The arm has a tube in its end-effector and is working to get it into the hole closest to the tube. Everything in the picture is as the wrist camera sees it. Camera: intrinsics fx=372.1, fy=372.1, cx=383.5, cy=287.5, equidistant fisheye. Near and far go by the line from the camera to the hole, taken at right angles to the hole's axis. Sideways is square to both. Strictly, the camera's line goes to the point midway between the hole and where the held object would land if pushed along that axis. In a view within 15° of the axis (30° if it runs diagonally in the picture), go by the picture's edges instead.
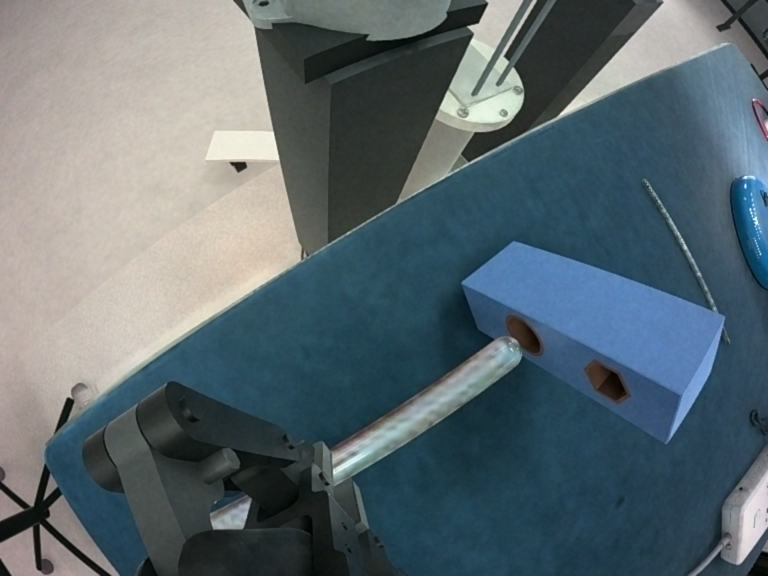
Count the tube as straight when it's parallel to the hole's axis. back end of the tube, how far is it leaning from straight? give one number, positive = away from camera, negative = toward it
+5°

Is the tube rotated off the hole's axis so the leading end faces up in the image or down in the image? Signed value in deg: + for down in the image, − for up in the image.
5

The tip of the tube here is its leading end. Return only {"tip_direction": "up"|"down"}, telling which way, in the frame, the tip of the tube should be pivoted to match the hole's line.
{"tip_direction": "up"}

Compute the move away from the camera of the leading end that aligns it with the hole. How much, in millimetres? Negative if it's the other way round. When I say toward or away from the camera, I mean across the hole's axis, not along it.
3

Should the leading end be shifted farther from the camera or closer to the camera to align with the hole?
farther

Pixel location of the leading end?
(517, 343)

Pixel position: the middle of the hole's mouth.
(524, 336)

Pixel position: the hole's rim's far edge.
(517, 342)

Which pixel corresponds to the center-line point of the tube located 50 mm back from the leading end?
(427, 408)

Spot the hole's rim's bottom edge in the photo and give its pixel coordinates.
(538, 352)

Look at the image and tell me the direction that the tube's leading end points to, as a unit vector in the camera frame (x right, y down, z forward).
[0.84, -0.53, 0.12]

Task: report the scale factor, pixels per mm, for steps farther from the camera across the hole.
0.9

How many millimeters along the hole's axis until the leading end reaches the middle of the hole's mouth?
6 mm

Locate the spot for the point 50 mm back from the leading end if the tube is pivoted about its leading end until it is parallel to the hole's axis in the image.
(433, 416)

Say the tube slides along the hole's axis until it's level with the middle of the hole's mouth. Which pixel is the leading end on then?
(526, 335)
